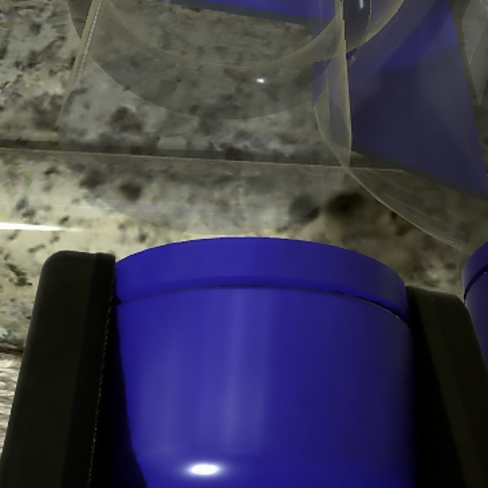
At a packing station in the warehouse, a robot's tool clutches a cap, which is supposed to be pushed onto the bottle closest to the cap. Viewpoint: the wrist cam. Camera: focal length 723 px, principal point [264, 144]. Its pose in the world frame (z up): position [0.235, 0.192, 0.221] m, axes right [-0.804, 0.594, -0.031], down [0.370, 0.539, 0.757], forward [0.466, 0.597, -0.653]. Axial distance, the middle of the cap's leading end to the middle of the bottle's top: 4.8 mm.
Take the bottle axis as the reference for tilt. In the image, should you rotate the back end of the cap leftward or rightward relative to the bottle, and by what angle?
Leftward, 2°
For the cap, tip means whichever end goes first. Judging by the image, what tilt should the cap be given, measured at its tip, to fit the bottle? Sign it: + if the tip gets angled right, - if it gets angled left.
2°
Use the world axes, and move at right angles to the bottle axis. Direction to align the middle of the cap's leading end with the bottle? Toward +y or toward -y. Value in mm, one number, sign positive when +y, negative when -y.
-15.9
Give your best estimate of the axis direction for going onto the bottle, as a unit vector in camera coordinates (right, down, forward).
[0.03, -0.76, 0.65]
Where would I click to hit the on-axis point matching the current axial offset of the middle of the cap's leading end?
[200, 197]
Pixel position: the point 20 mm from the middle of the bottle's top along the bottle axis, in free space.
[181, 371]
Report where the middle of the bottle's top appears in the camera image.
[205, 153]
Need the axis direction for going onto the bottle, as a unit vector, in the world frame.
[0.00, 0.00, -1.00]
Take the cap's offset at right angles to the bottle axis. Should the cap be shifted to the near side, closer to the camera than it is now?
Yes
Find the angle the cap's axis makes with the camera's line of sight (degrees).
71°
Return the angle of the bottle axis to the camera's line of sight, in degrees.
50°
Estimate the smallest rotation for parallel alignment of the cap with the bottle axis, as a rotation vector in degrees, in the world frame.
[9, -5, 0]
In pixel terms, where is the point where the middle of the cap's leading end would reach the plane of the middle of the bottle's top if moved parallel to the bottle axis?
[254, 256]
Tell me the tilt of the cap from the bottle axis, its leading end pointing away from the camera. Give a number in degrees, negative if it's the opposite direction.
-10
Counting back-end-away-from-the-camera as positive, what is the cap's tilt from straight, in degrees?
10 degrees
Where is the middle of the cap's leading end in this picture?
[252, 297]
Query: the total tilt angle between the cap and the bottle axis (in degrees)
10°
